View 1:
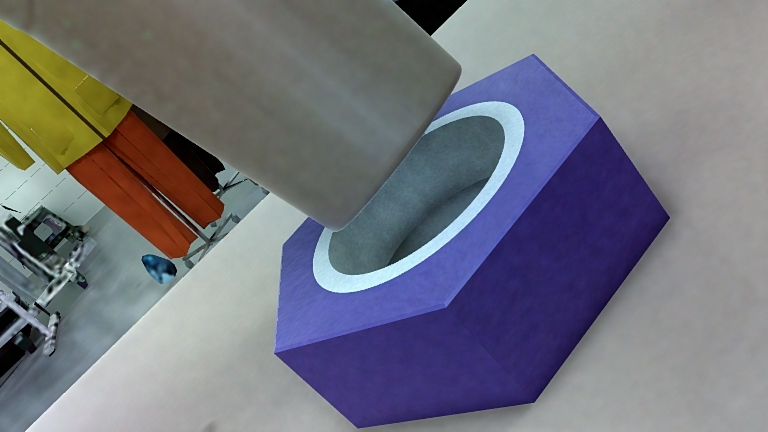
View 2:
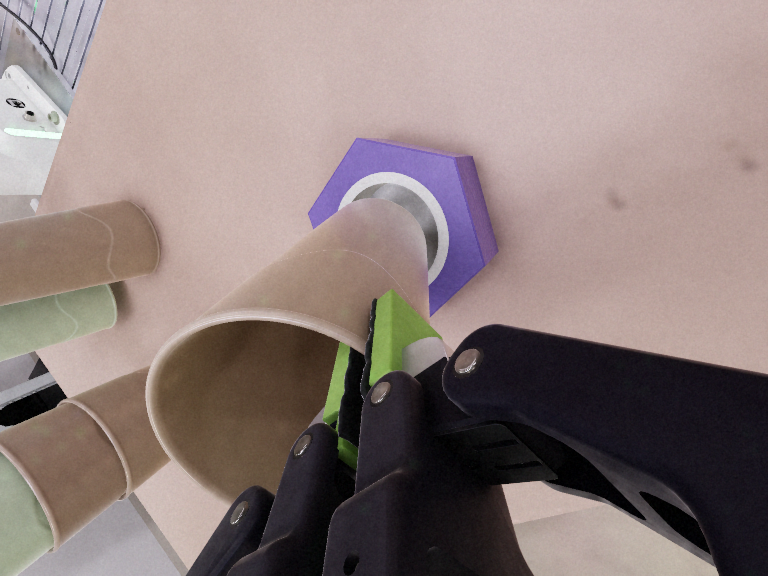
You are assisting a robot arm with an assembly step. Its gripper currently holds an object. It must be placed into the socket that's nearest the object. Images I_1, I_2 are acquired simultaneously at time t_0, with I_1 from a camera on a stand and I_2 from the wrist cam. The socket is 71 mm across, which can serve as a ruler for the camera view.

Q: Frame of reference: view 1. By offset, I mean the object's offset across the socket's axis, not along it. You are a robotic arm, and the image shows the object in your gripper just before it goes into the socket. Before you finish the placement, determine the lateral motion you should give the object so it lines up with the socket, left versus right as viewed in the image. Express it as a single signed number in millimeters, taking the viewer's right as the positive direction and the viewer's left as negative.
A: -5.1 mm
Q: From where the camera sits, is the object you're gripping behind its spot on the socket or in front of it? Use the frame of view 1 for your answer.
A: Behind
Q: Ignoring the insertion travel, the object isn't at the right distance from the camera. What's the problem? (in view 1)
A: It's too far from the camera.
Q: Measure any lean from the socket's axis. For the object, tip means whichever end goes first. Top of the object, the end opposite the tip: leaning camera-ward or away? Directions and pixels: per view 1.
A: Away
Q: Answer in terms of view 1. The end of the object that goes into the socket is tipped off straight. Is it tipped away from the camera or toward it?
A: toward
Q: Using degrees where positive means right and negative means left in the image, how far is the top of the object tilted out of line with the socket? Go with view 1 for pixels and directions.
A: -11°
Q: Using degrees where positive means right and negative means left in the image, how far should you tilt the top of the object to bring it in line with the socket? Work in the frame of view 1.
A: 11°
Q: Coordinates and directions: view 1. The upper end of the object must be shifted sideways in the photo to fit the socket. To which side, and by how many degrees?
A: Right, 11°
